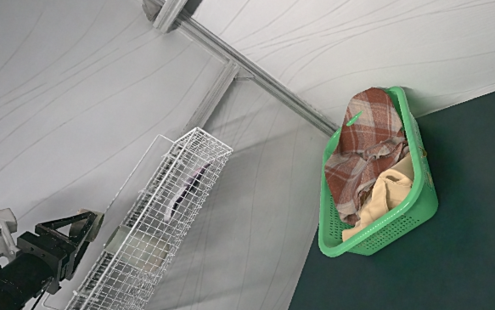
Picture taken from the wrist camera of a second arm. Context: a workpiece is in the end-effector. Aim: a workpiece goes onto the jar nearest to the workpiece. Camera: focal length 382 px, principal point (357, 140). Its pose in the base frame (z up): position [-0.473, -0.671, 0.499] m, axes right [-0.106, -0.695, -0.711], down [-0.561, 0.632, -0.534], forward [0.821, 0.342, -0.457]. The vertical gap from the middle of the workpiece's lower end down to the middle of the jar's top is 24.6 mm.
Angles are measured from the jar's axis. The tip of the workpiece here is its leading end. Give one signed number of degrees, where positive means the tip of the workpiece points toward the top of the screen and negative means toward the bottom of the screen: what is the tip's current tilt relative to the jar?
12
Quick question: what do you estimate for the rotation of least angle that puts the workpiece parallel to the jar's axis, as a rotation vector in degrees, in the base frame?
[17, 3, 0]
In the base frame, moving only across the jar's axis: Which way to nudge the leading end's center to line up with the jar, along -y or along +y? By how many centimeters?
Unclear from this view: somewhere between 1.00 cm -y and 0.00 cm. I'd look again from closer, or from another side.
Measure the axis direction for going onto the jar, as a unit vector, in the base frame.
[0.00, 0.00, -1.00]
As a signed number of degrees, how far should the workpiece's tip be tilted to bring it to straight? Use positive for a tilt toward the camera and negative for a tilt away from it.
-11°
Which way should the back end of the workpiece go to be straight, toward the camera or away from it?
Toward the camera, by 11°.
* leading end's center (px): (98, 227)
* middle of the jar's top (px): (111, 236)
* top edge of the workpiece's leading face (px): (104, 212)
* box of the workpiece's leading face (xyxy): [92, 212, 104, 242]
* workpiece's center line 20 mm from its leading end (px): (85, 224)
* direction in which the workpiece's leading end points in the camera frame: [0.87, 0.30, 0.38]
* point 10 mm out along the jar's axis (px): (105, 234)
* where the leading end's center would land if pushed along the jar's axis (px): (113, 233)
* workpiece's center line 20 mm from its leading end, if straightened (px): (86, 222)
